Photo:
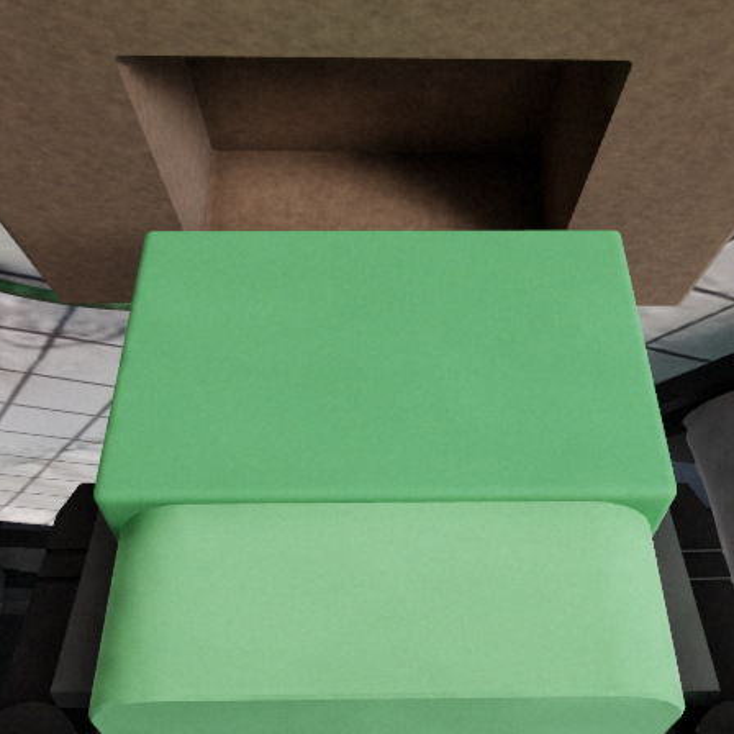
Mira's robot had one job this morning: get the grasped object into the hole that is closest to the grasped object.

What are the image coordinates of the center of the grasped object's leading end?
(382, 360)
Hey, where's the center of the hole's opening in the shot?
(374, 188)
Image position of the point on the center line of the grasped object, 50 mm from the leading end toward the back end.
(385, 702)
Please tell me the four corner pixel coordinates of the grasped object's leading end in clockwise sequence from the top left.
(144, 229), (621, 228), (552, 454), (210, 456)
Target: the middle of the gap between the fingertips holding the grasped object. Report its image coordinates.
(385, 486)
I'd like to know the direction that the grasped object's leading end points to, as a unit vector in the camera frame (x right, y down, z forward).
[-0.01, -0.77, 0.63]
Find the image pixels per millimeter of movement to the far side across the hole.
3.1
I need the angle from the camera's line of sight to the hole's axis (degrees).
60°
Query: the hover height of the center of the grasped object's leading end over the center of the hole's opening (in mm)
26.3 mm
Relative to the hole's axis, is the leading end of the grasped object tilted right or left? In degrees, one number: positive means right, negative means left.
-1
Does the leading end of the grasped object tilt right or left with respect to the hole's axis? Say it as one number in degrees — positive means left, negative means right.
1
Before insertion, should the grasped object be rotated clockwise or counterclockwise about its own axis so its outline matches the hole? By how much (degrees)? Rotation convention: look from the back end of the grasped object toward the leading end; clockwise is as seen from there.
0°
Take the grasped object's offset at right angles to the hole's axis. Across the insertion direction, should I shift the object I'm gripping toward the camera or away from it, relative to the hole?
I should shift it toward the camera.
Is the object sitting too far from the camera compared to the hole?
Yes
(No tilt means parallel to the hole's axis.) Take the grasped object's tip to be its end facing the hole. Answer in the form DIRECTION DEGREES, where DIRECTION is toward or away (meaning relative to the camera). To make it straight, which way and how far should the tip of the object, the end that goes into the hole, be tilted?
toward 14
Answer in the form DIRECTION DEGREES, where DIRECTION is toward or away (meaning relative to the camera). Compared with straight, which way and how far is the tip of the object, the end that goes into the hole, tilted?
away 14
